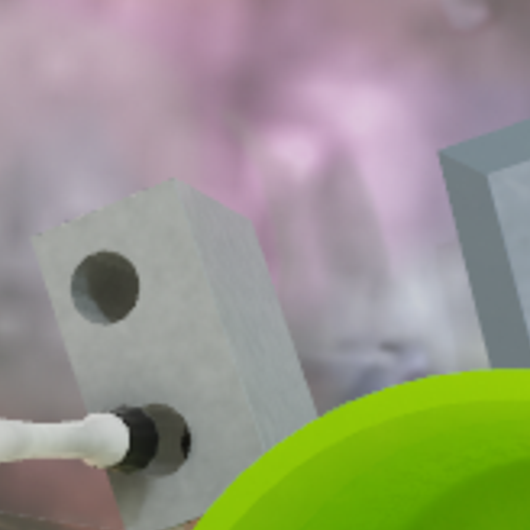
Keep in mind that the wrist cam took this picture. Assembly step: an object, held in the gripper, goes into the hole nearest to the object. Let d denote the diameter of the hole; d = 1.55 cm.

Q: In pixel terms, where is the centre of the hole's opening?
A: [155, 441]
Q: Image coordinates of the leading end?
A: [128, 439]
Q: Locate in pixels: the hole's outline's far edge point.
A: [119, 439]
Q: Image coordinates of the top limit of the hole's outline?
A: [156, 403]
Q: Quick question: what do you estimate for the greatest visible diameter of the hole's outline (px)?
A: 76 px
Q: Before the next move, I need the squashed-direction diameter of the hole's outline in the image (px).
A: 70 px
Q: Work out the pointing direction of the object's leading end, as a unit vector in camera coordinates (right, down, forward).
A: [0.18, 0.00, 0.98]
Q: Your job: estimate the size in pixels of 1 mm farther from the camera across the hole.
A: 4.5
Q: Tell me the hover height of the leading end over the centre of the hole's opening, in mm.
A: 3.3 mm
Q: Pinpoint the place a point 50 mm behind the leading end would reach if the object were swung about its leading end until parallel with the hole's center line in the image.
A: [10, 435]
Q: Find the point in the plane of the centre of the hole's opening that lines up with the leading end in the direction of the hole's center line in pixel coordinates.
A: [135, 440]
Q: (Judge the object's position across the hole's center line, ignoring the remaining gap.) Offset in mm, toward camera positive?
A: -4.5 mm
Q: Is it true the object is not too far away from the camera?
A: No
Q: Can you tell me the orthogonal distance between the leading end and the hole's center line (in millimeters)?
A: 4.5 mm
